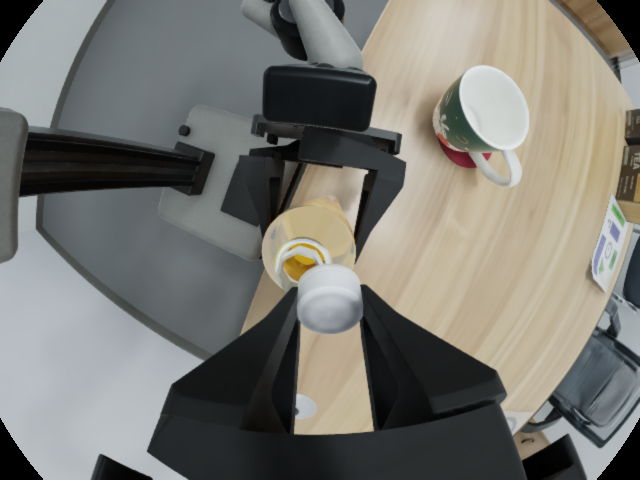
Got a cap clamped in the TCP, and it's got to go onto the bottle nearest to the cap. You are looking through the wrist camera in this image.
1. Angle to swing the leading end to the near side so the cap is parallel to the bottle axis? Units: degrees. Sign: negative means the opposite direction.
-17
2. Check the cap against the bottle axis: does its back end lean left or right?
right
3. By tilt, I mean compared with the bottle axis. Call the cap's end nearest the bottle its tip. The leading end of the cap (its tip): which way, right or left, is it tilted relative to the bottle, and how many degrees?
Left, 6°
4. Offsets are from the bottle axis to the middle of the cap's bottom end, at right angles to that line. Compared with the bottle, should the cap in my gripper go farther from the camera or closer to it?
It should go closer to the camera.
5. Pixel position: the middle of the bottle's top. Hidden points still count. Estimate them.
(299, 274)
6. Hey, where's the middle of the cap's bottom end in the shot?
(329, 290)
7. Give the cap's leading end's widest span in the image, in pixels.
64 px
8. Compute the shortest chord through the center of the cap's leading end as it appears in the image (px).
49 px
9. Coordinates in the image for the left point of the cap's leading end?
(297, 285)
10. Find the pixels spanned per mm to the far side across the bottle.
1.9
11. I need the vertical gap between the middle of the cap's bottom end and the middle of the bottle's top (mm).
7.2 mm
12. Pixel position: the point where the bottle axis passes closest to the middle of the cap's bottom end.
(297, 279)
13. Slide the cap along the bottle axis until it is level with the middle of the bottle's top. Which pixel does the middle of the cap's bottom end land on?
(329, 284)
